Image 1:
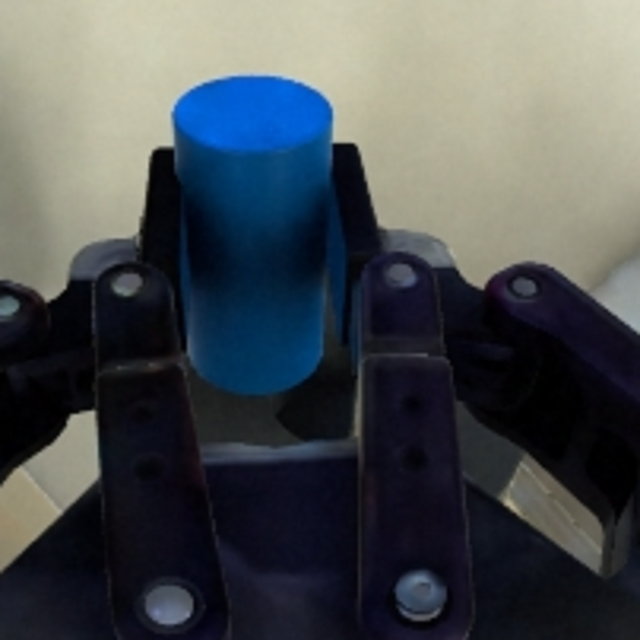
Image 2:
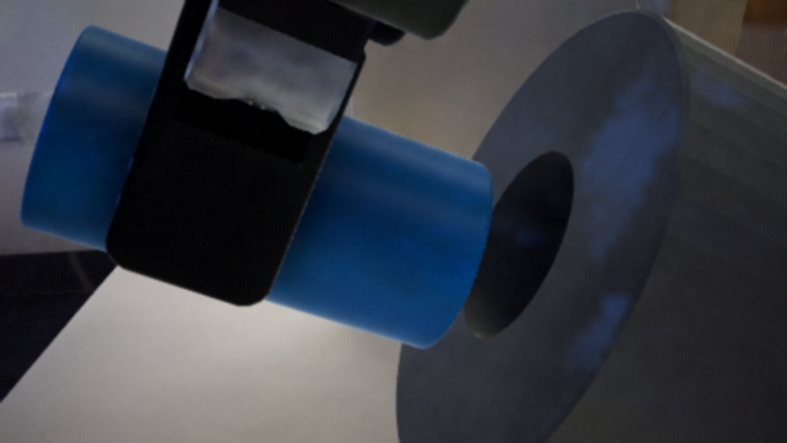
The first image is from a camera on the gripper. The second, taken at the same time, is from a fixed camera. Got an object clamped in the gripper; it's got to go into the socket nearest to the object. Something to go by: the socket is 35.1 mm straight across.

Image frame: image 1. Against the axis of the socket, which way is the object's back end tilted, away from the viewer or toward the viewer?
Away
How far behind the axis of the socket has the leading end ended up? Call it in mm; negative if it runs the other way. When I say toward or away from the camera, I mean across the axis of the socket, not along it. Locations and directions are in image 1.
-1.5
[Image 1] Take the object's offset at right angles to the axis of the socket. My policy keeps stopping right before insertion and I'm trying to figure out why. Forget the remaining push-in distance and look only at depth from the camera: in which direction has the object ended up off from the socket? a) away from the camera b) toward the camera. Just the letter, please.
b
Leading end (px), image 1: (255, 347)
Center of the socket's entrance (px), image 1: (342, 388)
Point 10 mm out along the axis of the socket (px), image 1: (345, 362)
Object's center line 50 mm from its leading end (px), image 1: (252, 155)
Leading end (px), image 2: (451, 256)
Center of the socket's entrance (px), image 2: (515, 243)
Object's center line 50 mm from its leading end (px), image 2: (126, 147)
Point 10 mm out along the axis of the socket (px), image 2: (465, 220)
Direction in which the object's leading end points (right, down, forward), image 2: [0.92, 0.31, 0.23]
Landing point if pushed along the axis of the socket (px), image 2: (542, 296)
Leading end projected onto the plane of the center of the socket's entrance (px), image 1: (256, 391)
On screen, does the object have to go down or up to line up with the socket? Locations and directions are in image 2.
Up
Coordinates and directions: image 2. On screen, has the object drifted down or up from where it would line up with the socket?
Down
